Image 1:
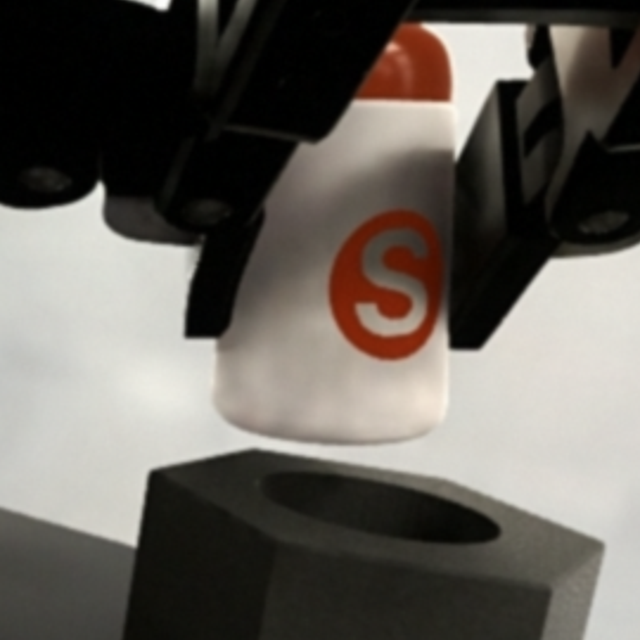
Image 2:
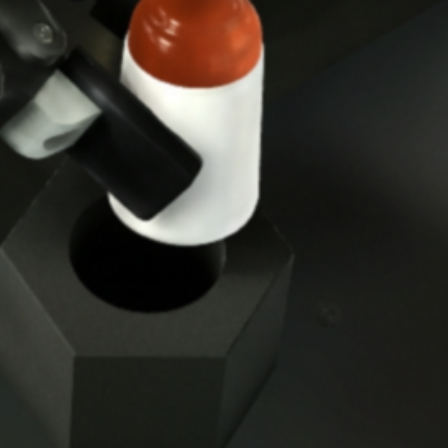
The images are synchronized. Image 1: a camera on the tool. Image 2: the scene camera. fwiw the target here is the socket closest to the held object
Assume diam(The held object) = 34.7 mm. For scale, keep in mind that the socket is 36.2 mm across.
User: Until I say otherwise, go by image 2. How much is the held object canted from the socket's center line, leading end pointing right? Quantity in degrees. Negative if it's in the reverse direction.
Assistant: 1

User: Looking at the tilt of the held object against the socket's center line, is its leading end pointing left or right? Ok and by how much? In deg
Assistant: right, 1°

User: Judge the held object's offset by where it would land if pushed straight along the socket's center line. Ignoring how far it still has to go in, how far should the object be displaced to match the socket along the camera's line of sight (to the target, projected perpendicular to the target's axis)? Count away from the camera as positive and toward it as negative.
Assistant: -7.0 mm

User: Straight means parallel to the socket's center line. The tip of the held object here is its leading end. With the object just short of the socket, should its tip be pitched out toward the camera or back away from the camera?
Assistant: Back away from the camera

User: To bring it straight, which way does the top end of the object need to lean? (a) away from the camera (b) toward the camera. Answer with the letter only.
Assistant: b

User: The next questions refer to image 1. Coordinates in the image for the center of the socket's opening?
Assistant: [375, 504]

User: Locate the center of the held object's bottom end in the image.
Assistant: [325, 421]

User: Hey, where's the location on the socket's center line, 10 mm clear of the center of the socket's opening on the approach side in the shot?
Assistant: [388, 439]

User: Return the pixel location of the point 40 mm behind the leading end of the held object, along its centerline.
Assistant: [342, 148]

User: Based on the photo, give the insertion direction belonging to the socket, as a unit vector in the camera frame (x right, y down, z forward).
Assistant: [-0.15, 0.97, 0.19]

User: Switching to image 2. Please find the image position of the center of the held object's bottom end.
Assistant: [181, 199]

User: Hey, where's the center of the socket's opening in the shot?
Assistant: [147, 248]

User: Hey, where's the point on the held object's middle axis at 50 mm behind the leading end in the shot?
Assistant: [195, 31]

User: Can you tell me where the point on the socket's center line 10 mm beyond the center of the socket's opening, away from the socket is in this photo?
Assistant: [149, 222]

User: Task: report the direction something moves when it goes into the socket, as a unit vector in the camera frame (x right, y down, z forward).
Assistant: [-0.06, 0.63, 0.78]

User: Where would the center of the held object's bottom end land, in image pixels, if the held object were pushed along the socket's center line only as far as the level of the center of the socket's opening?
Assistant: [178, 227]

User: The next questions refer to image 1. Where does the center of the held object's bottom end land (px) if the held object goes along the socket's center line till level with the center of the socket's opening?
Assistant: [312, 489]
